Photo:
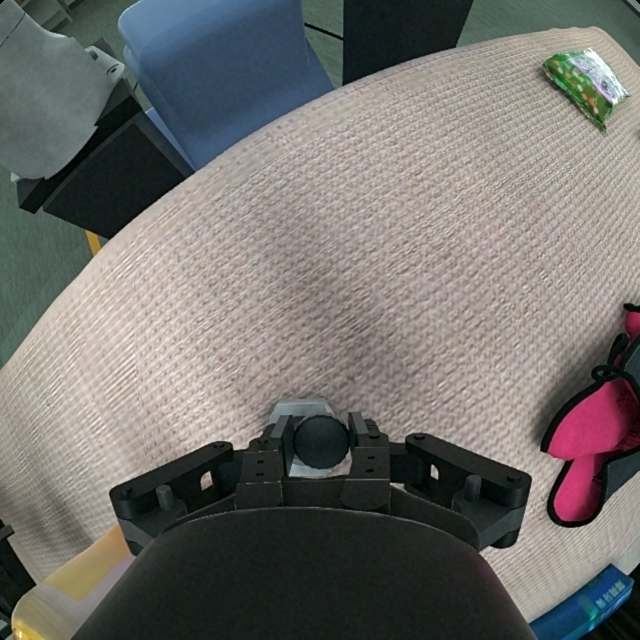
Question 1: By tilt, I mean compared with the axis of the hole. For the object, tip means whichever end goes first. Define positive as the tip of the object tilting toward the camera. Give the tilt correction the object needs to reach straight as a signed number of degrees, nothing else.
7

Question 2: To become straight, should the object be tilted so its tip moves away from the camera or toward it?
It should be tilted so its tip moves toward the camera.

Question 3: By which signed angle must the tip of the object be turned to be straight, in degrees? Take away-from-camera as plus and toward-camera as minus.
-7°

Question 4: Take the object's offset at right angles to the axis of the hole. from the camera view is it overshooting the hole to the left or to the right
to the right

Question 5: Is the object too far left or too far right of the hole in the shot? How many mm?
Right, 11 mm

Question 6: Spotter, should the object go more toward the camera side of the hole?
No

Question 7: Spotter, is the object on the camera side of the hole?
Yes

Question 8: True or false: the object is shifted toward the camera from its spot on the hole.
True
